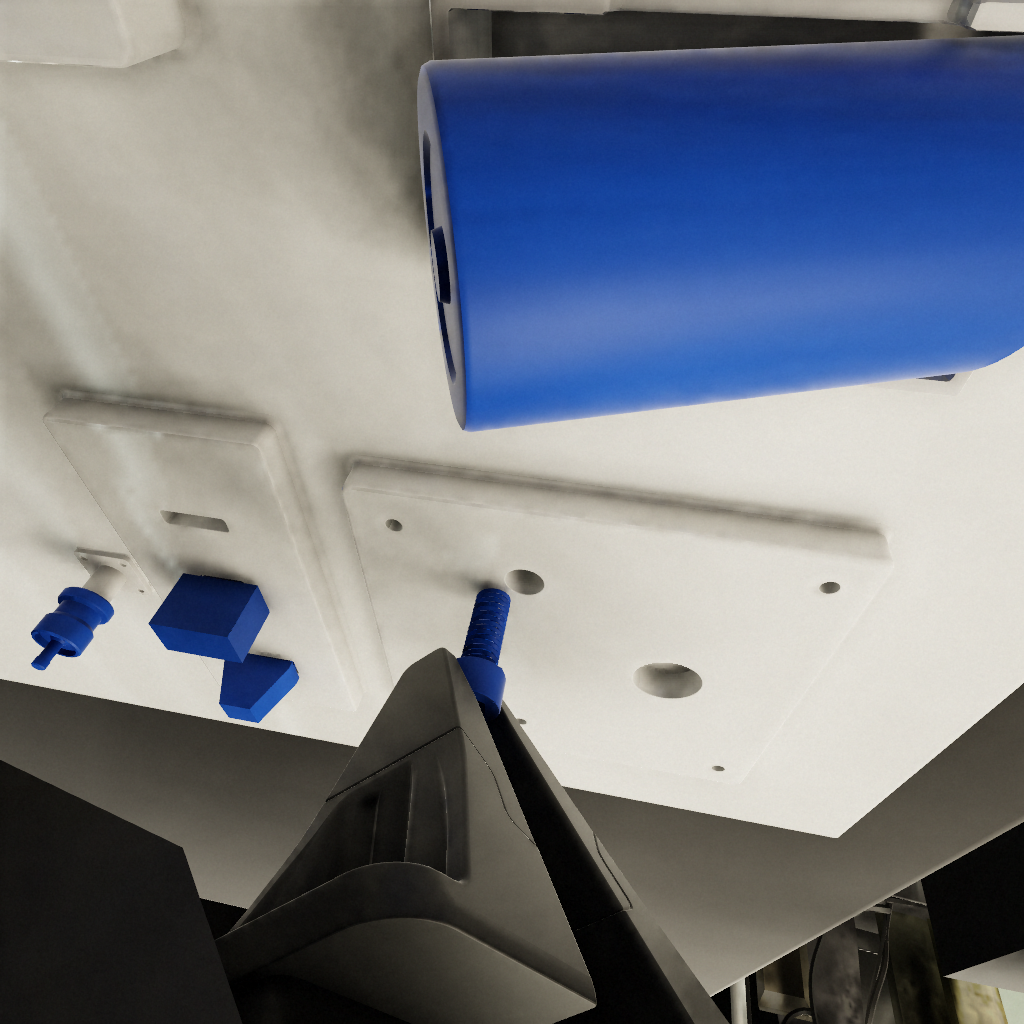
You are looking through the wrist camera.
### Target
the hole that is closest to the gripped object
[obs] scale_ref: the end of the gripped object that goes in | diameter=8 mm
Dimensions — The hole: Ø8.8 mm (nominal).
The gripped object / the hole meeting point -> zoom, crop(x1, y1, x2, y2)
crop(380, 520, 570, 710)
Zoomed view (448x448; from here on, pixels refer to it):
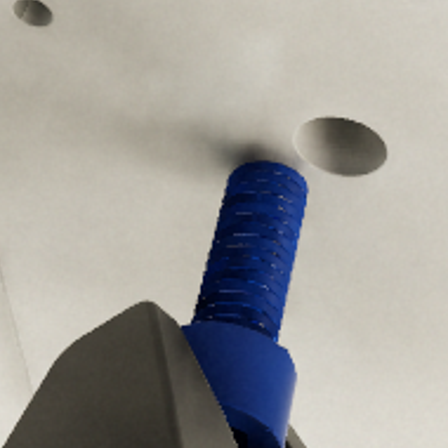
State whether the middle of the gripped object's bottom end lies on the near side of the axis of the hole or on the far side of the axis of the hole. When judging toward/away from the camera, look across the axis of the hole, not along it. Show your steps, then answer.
Leading end at (268, 186), hole at (339, 147)
Gap along the axis ≈ 1.6 mm
Pushed straight in, it lands at (271, 173)
Its miss has a component of 40.6 px to the far side
Scale that way ≈ 6.09 px/mm
Offset = 40.6 / 6.09 = 6.7 mm
=> far side
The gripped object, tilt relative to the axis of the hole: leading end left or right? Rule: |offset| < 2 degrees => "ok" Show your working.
Leading end at (268, 186)
20 mm back along its center line: (228, 359)
If it were straight, that would be at (223, 366)
The difference has a component of 3.7 px right
At about 11.22 px/mm, that's 3.7 / 11.22 = 0.3 mm
Its rear end leans asin(0.3 / 20) = 1° that way, so its leading end points left
=> ok
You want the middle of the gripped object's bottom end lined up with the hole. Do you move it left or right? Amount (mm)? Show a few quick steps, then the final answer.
Leading end at (268, 186), hole at (339, 147)
Gap along the axis ≈ 1.6 mm
Pushed straight in, it lands at (271, 173)
Its miss has a component of 60.5 px left
Scale that way ≈ 10.24 px/mm
Offset = 60.5 / 10.24 = 5.9 mm
=> right, 5.9 mm
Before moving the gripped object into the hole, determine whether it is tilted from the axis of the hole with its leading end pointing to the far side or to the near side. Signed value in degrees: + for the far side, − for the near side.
4
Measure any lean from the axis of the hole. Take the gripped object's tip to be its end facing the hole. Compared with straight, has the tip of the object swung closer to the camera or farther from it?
farther
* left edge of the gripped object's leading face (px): (228, 177)
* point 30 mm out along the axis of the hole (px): (278, 434)
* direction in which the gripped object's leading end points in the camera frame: [0.16, -0.67, 0.73]
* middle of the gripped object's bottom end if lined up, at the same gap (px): (336, 161)
